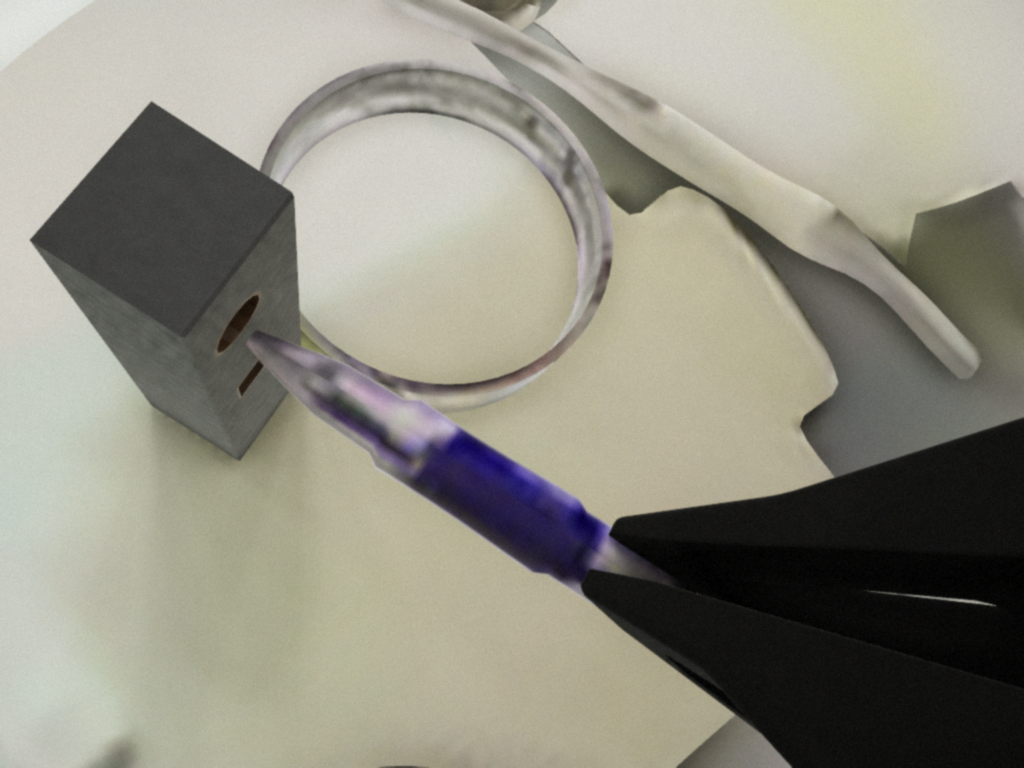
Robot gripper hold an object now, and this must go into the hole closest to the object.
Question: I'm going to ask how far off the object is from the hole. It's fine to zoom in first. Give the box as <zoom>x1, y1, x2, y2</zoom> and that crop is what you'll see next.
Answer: <zoom>130, 220, 390, 480</zoom>
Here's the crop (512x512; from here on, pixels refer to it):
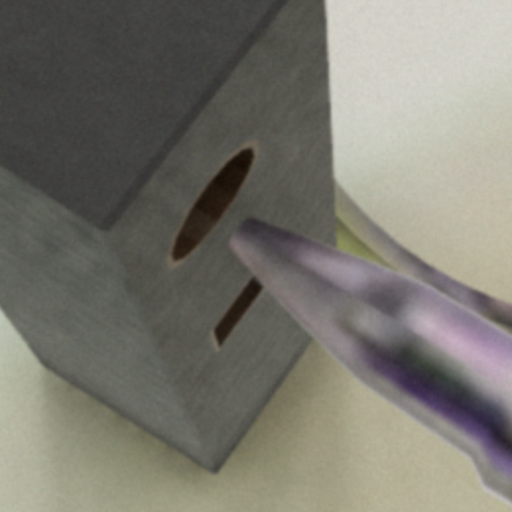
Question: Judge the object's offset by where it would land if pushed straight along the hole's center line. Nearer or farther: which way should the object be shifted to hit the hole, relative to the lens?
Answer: Nearer
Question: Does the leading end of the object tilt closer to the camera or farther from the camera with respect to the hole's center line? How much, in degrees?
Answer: Closer, 0.4°
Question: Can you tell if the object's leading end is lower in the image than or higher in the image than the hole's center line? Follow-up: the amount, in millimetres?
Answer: Lower, 0.7 mm
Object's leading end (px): (239, 232)
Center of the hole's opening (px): (213, 204)
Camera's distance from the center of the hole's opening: 14.5 cm
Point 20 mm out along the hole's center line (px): (440, 349)
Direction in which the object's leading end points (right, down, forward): [-0.84, -0.54, -0.04]
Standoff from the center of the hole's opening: 2.0 mm
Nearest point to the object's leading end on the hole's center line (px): (236, 219)
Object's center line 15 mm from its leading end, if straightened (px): (405, 338)
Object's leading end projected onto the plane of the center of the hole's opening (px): (216, 217)
